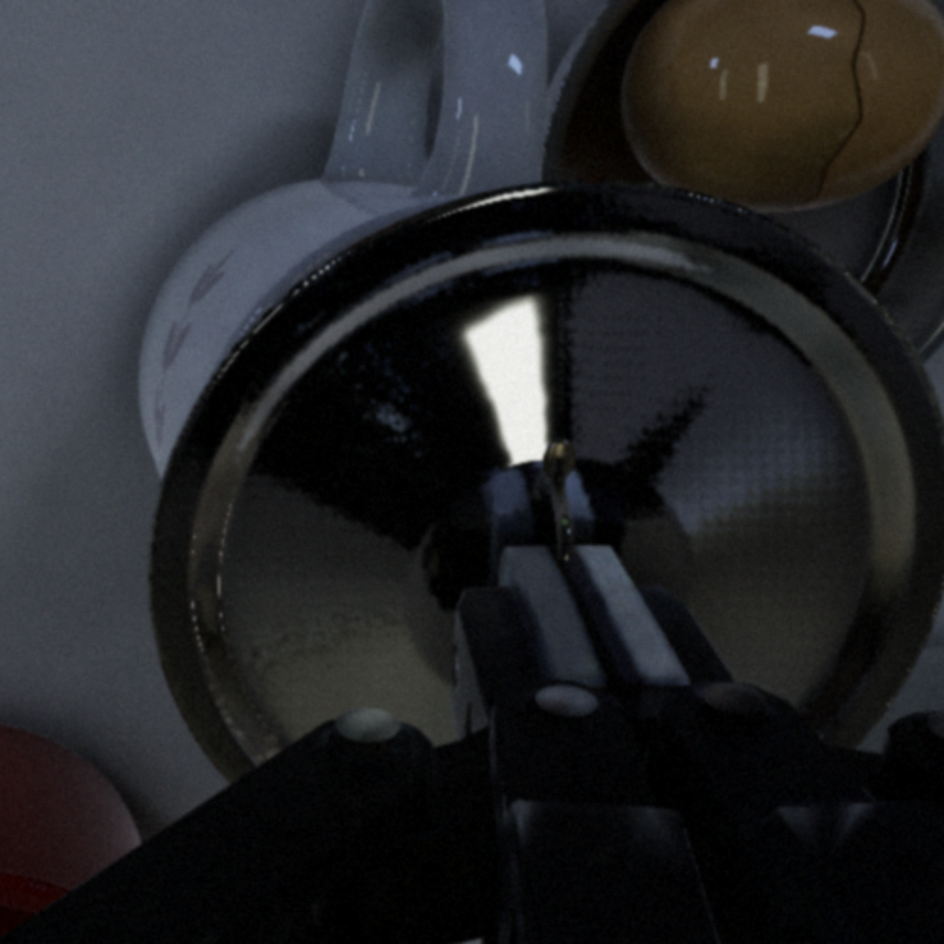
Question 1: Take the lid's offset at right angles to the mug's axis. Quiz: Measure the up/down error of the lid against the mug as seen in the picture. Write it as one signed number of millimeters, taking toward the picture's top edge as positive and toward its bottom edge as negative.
-3.8 mm
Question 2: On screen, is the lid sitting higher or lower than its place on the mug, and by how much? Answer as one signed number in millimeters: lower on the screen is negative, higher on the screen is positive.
-3.8 mm
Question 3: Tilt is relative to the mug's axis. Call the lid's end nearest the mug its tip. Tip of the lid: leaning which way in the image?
Right
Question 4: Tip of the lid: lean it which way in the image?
Left
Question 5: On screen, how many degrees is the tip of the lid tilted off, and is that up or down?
10°, up
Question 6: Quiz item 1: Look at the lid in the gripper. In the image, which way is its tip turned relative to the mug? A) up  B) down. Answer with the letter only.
A
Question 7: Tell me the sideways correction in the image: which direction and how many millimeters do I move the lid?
Left, 1.9 mm
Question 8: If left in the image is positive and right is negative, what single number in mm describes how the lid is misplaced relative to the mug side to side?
-1.9 mm
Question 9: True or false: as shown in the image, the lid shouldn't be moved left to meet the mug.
False
